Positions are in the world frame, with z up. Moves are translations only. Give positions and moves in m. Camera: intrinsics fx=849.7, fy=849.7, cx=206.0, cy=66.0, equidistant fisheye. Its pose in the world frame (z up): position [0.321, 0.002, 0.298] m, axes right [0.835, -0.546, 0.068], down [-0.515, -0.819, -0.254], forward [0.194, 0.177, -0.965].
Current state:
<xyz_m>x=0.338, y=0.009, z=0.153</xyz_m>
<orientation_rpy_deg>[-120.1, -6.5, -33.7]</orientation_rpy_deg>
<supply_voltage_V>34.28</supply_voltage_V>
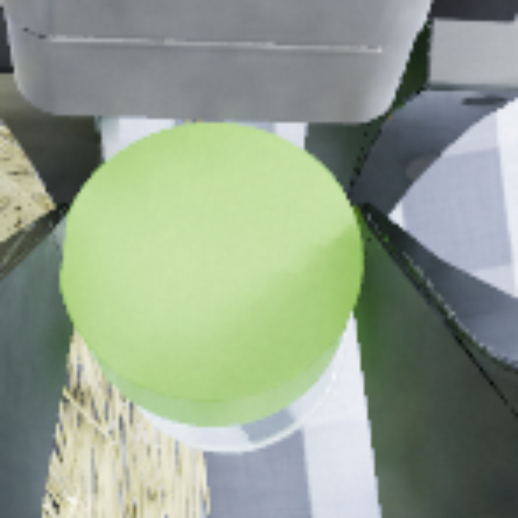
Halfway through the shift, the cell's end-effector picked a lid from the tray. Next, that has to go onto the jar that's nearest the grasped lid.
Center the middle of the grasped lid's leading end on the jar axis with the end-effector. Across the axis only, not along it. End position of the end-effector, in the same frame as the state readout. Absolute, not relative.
x=0.337, y=-0.001, z=0.153
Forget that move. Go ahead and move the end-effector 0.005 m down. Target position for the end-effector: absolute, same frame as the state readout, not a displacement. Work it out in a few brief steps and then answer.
Now at x=0.338, y=0.009, z=0.153
Move by x=0.000, y=0.000, z=-0.005
x: 0.338 + 0.000 = 0.338
y: 0.009 + 0.000 = 0.009
z: 0.153 - 0.005 = 0.148
=> x=0.338, y=0.009, z=0.148
